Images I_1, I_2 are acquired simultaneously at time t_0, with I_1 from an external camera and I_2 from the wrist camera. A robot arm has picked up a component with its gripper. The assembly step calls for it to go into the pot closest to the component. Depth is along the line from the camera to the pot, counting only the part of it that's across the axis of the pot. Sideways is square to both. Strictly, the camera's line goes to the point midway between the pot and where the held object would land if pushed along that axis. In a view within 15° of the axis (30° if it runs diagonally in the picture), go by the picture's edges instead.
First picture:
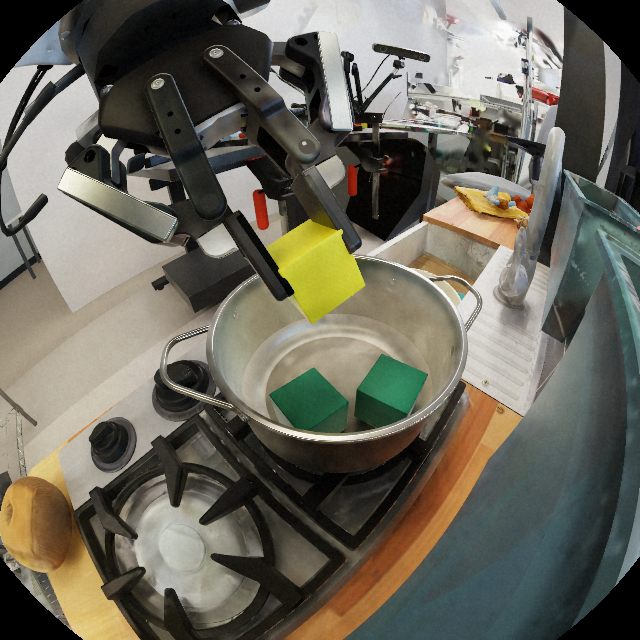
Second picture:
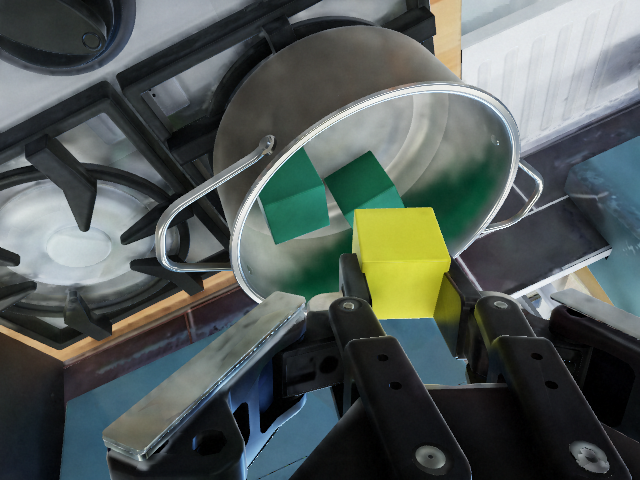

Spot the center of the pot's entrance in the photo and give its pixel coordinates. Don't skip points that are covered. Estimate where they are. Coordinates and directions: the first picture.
(336, 316)

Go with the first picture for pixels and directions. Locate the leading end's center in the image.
(324, 292)

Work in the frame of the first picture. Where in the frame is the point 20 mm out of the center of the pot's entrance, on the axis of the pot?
(336, 283)

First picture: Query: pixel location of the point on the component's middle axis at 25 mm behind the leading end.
(300, 248)

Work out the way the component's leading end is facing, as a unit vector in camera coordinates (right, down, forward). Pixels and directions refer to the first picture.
[0.40, 0.67, 0.62]

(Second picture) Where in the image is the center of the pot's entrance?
(381, 222)

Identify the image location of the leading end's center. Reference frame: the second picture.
(389, 237)

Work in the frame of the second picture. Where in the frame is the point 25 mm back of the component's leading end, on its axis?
(400, 283)

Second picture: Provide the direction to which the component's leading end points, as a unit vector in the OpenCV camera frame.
[-0.03, -0.65, 0.76]

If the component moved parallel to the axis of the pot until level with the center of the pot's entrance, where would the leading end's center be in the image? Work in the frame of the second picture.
(376, 215)

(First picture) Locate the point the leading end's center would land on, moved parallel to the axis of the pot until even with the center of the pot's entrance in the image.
(325, 312)

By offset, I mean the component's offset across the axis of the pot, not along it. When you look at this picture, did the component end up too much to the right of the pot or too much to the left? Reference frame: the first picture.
left

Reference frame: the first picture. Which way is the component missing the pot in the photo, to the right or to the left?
It's missing it to the left.

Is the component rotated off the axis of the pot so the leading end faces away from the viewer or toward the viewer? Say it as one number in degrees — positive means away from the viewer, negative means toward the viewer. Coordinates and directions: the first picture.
1

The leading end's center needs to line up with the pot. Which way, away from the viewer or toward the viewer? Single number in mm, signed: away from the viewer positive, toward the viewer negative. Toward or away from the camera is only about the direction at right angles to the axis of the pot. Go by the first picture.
-3.3

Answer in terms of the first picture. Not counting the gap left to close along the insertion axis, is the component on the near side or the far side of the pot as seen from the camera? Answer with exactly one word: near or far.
far

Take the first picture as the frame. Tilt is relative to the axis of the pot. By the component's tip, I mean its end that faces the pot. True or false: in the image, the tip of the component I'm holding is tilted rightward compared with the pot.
True

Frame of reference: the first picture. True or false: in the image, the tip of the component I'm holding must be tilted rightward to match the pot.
False
